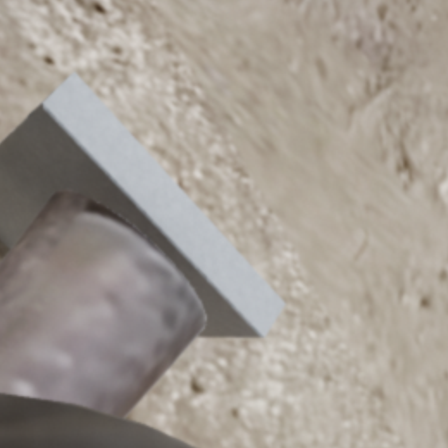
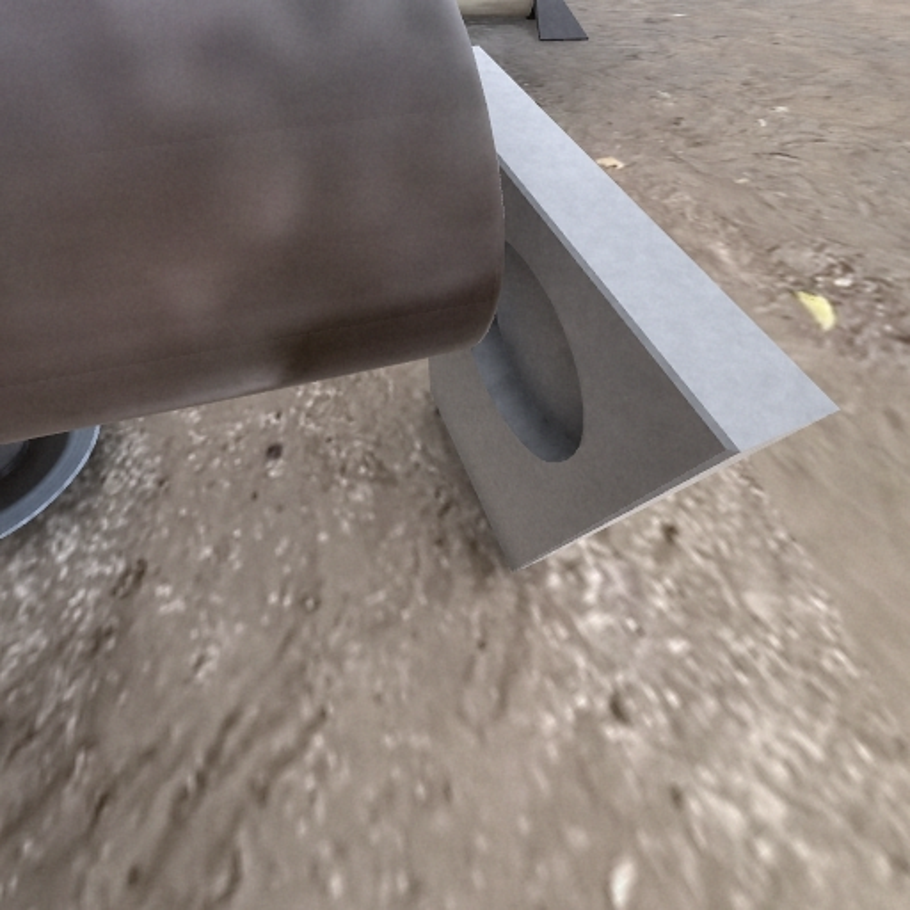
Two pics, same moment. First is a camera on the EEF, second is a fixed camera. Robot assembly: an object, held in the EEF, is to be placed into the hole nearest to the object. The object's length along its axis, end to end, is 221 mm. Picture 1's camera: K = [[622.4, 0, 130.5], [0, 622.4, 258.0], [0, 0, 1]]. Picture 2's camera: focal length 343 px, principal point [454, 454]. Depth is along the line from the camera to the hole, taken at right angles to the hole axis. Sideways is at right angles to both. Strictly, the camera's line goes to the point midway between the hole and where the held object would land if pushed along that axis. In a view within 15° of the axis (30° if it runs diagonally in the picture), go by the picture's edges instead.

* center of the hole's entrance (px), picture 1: [130, 258]
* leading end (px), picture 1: [129, 260]
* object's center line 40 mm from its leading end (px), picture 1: [38, 372]
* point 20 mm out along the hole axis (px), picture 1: [95, 301]
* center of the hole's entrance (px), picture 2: [506, 350]
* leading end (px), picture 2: [419, 172]
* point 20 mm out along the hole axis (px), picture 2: [422, 375]
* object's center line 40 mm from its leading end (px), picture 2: [109, 231]
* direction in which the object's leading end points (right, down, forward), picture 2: [0.93, -0.33, 0.18]
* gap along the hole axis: 15.4 mm
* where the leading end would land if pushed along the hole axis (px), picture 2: [515, 154]
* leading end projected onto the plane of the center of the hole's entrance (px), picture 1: [159, 222]

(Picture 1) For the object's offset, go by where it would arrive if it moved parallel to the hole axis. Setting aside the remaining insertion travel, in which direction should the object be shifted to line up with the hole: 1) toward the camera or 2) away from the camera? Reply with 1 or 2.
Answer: 2

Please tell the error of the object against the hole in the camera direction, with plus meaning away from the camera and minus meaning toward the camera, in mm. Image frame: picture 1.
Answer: -33.7 mm
